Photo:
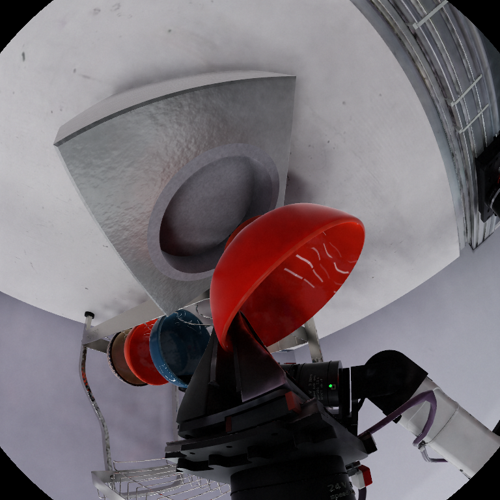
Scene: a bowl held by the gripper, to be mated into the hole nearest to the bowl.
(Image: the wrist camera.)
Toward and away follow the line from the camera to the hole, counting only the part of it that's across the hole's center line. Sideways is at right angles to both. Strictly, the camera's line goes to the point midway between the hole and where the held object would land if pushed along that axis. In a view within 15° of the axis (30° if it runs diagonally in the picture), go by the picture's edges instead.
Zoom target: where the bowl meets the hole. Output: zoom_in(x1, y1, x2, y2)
zoom_in(100, 110, 380, 390)
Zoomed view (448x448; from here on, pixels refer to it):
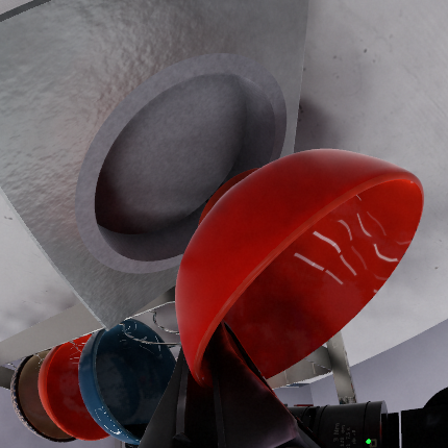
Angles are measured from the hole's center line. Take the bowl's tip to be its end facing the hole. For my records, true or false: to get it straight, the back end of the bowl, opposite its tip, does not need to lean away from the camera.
False
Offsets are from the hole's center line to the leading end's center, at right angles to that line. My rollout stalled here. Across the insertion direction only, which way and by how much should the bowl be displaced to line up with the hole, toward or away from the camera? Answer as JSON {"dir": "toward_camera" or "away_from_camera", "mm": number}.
{"dir": "toward_camera", "mm": 33.7}
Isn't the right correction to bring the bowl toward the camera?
Yes
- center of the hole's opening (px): (196,177)
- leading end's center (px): (244,212)
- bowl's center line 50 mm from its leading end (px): (314,287)
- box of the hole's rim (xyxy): [94, 73, 275, 261]
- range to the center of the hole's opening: 13.9 cm
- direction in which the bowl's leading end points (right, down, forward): [-0.54, -0.60, 0.59]
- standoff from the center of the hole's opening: 7.7 mm
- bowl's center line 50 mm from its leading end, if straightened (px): (323,284)
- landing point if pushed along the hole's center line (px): (233,203)
